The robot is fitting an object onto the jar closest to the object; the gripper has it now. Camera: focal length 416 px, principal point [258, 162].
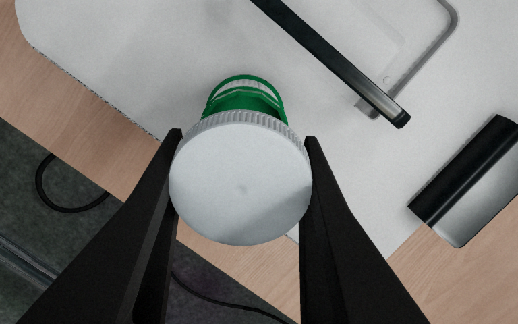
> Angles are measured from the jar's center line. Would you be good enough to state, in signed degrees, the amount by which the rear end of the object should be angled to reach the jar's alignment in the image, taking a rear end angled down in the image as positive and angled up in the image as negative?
-11.7°
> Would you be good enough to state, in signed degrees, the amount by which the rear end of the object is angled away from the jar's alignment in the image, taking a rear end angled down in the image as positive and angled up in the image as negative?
+11.7°
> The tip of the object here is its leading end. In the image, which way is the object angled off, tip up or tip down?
Tip up
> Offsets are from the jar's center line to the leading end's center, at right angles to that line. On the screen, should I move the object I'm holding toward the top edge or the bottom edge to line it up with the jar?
top
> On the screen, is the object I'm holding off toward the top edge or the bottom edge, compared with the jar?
bottom
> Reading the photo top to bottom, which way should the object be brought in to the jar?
Toward the top
